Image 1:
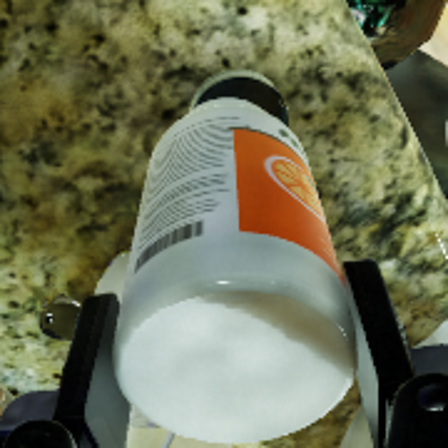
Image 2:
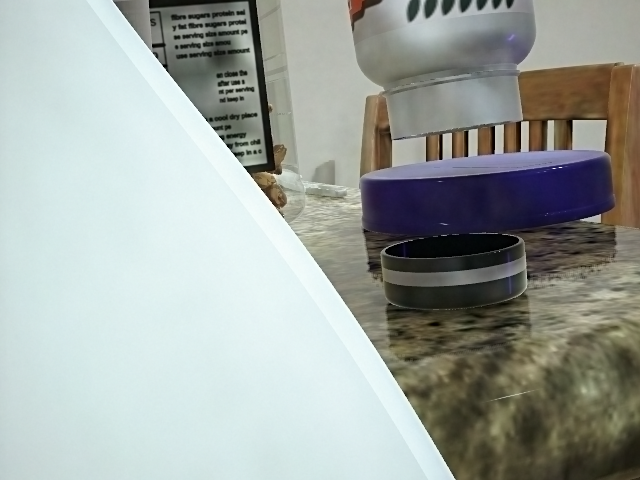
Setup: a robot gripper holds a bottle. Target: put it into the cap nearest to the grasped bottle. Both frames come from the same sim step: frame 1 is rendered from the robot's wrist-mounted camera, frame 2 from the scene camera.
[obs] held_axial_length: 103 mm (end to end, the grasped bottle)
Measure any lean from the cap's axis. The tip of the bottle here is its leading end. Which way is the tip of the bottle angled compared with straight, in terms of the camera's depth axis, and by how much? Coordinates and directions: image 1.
Toward the camera, 2°
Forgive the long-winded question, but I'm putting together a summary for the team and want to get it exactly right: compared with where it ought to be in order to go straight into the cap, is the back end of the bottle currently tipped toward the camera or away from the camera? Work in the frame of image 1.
Away
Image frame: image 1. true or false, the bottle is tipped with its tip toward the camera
true
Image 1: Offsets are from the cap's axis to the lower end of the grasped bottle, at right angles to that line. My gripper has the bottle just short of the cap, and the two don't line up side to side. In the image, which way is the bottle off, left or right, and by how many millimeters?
Left, 7 mm
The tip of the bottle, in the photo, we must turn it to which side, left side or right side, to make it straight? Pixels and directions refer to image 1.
left
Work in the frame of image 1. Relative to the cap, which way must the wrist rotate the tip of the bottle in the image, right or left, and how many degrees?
Left, 4 degrees
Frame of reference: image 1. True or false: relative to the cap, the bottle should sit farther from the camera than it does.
True
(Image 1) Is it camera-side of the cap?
Yes.
